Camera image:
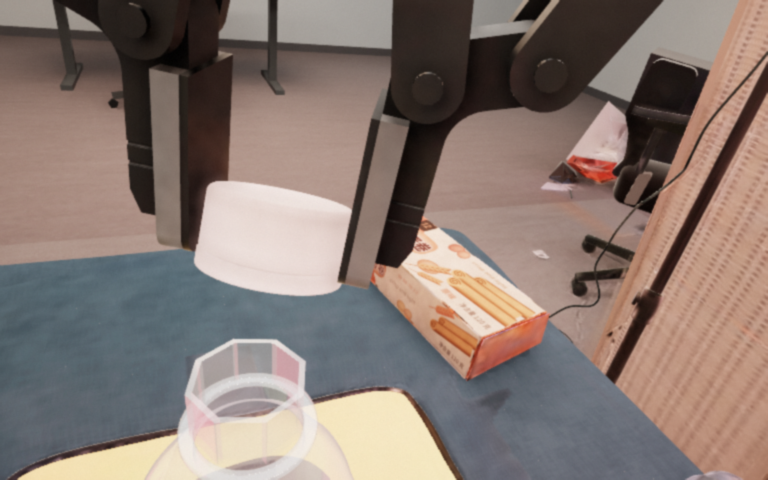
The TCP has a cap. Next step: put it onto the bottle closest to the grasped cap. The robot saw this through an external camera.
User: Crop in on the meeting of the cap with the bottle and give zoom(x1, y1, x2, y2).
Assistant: zoom(90, 80, 490, 480)
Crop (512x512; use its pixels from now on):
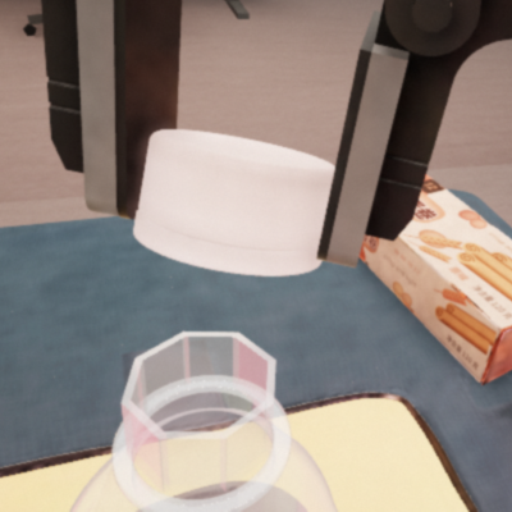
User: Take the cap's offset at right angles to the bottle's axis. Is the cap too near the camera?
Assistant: No
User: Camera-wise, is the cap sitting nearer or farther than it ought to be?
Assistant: farther
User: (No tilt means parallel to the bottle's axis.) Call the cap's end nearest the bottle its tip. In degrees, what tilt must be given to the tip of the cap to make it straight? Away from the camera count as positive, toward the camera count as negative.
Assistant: +19°
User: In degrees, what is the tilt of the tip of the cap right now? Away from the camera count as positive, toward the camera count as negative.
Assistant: -19°
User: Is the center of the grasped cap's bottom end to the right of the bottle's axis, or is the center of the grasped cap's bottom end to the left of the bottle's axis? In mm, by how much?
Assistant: right, 5 mm
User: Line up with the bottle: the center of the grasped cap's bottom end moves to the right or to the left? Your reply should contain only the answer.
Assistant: left
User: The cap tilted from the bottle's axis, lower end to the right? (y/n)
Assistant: no
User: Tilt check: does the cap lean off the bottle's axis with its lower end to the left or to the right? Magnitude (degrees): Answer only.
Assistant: left, 10°
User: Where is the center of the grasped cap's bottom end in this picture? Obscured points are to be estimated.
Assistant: (230, 244)
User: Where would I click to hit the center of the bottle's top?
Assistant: (202, 379)
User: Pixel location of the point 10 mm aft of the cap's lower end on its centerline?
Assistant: (241, 188)
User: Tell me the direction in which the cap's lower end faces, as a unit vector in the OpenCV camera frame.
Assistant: [-0.22, 0.96, 0.16]
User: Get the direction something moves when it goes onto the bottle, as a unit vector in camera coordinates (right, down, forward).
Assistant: [-0.12, 0.86, 0.50]
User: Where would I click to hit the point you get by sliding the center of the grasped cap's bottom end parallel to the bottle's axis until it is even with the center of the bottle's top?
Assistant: (230, 334)
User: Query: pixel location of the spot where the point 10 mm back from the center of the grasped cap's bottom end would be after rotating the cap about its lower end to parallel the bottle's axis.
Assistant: (231, 194)
